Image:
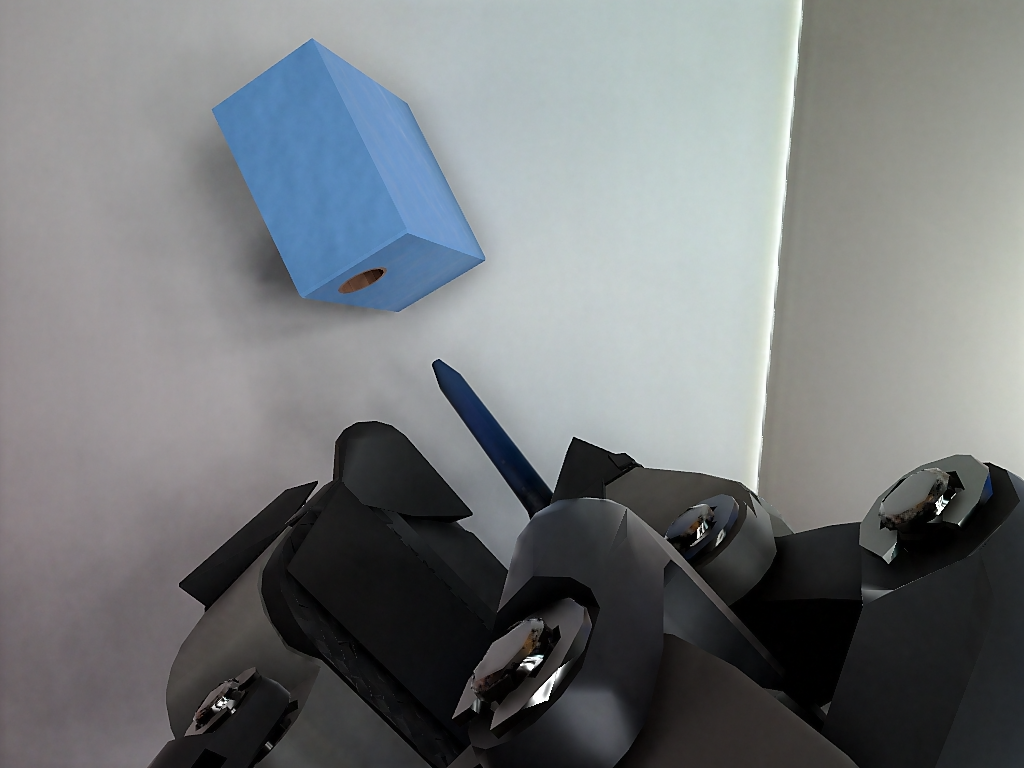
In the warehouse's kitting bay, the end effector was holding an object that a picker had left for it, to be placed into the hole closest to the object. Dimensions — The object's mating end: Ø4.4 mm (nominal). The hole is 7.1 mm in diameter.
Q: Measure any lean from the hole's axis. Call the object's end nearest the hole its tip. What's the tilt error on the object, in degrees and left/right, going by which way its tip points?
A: 10° left
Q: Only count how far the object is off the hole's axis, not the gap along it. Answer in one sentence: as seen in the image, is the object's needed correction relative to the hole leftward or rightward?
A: Its needed correction is leftward.
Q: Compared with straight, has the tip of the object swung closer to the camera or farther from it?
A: farther
